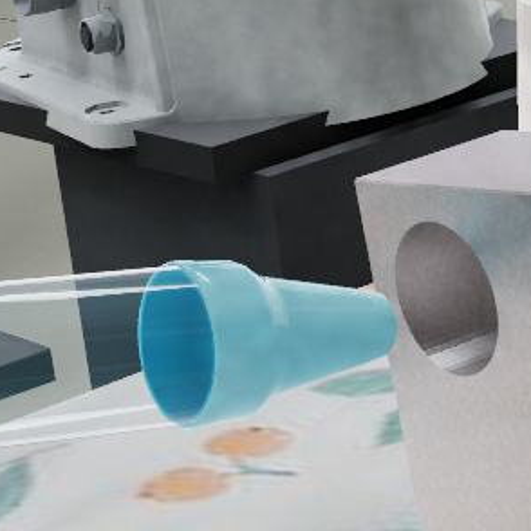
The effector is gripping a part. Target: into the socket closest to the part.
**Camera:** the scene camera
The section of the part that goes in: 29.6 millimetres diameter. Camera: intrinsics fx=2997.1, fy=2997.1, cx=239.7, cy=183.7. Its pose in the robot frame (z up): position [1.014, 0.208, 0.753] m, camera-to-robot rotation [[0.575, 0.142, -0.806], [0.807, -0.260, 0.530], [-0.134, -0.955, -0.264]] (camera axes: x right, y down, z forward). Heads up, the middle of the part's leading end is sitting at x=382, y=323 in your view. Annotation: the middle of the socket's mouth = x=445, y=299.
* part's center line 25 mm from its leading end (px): x=271, y=335
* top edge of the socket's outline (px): x=417, y=223
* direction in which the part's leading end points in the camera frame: [0.87, -0.07, 0.50]

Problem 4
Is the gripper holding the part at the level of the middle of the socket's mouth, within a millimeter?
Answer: no
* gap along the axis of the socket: 13.4 mm
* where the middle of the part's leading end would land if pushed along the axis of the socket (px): x=436, y=304
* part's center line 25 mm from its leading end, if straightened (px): x=279, y=361

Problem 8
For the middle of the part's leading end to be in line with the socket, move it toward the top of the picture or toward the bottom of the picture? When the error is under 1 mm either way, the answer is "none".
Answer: none

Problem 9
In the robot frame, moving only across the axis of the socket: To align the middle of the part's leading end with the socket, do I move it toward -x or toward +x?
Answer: +x

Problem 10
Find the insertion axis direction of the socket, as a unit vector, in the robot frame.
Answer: [0.00, 1.00, 0.00]

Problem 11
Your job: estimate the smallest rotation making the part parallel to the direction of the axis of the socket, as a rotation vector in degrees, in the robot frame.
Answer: [11, 0, 5]

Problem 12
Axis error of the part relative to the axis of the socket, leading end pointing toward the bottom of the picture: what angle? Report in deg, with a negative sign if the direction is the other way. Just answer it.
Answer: 12

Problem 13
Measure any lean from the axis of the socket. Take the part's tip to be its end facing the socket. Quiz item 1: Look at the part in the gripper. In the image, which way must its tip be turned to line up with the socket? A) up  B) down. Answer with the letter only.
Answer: A

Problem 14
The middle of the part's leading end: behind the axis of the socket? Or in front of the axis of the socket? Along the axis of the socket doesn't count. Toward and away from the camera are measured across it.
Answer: behind
